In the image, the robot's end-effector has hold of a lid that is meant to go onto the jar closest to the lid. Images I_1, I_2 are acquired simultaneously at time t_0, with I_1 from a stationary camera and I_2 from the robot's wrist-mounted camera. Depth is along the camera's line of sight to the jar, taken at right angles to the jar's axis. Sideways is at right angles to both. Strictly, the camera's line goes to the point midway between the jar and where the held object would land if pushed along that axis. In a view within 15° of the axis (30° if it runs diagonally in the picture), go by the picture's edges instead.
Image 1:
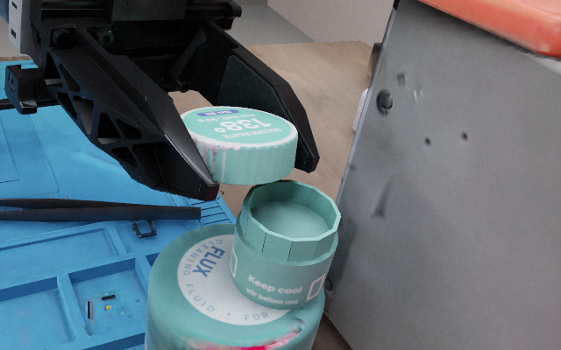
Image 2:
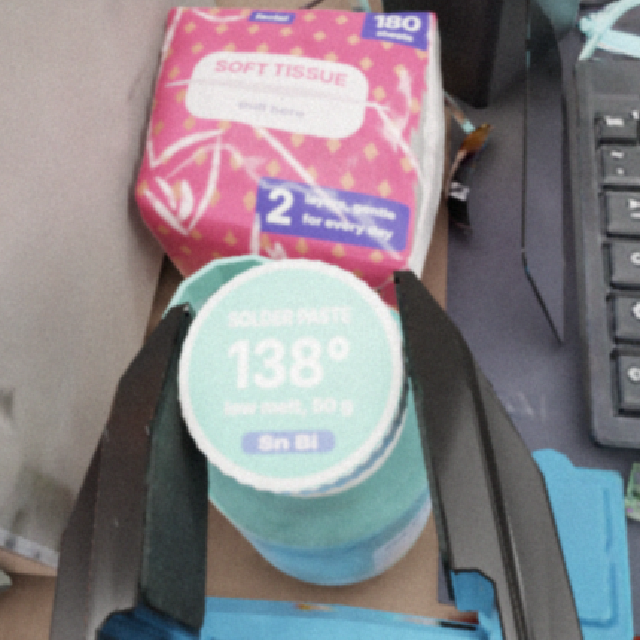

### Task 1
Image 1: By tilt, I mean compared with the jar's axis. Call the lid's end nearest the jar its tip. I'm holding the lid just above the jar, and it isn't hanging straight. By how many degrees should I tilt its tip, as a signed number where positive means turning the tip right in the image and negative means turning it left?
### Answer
-4°

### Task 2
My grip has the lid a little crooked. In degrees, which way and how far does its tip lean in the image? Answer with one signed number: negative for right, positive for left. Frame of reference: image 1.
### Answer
-4°

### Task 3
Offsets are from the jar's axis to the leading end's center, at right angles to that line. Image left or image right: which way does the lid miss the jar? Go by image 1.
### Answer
Image left

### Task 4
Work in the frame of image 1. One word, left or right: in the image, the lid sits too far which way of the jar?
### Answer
left

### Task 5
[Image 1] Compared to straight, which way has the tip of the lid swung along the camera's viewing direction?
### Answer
Toward the camera

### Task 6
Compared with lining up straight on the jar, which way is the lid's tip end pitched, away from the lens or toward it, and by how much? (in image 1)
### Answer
Toward the lens, 11°

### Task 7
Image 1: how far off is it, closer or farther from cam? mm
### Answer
farther, 3.0 mm
